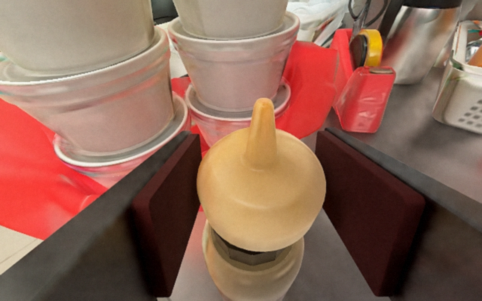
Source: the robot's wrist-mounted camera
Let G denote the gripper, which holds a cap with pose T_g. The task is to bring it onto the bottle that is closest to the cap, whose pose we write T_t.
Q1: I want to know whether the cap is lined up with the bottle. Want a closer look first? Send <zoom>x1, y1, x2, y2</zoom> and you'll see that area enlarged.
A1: <zoom>120, 41, 380, 301</zoom>
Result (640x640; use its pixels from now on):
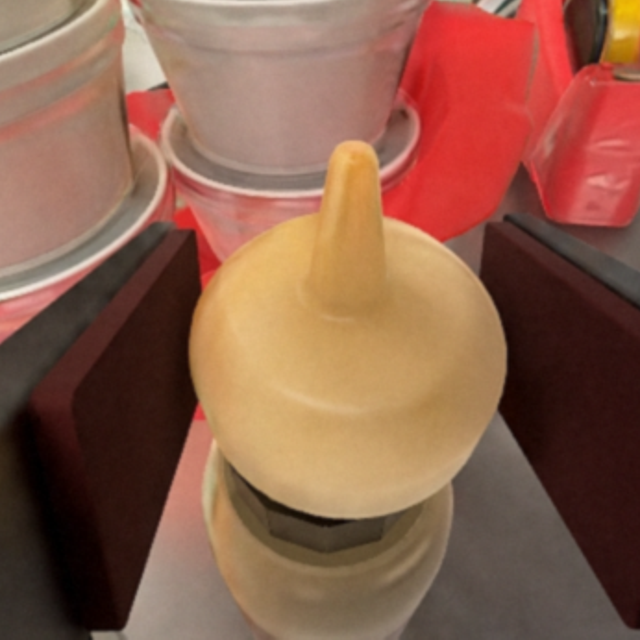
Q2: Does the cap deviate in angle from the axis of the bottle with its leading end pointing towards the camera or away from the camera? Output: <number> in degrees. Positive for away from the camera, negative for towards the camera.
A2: 4
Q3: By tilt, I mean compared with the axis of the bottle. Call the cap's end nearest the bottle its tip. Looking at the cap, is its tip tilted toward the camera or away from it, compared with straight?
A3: away
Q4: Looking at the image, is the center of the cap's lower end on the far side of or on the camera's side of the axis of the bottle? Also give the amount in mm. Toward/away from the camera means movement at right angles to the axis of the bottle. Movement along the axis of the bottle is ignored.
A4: 0 mm
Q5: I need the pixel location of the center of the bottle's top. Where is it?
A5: (326, 414)
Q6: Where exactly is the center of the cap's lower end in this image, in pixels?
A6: (341, 372)
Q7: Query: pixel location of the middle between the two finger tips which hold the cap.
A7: (339, 298)
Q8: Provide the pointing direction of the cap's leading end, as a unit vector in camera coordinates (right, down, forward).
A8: [0.04, 0.65, 0.75]
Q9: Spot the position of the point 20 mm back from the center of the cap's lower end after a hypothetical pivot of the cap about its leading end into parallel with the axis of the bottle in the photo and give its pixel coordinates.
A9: (345, 283)
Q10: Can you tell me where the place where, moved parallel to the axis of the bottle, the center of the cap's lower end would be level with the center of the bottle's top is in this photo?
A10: (339, 417)
